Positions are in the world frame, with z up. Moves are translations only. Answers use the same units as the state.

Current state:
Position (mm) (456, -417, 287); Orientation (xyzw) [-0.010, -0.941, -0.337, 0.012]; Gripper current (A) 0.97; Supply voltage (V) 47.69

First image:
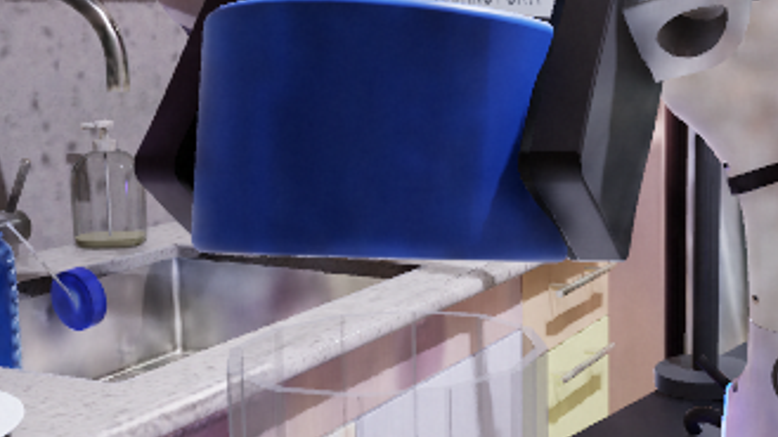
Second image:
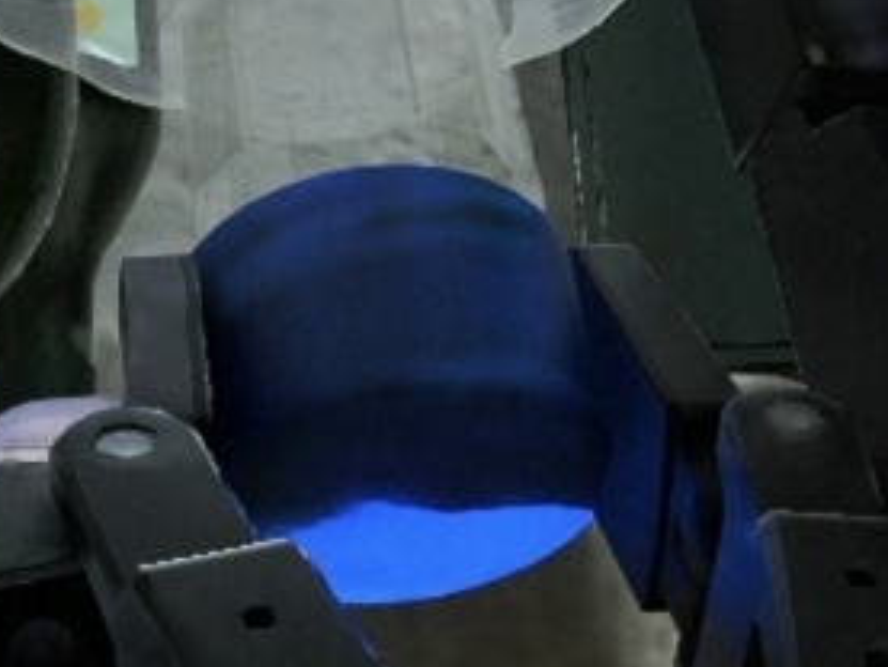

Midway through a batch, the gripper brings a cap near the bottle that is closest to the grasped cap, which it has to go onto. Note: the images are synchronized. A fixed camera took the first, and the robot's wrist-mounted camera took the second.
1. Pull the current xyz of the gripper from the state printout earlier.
(456, -417, 287)
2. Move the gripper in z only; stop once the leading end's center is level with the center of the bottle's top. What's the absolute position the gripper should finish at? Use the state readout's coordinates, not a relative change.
(456, -417, 276)
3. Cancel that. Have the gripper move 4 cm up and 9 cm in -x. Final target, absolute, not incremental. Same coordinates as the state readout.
(366, -417, 327)
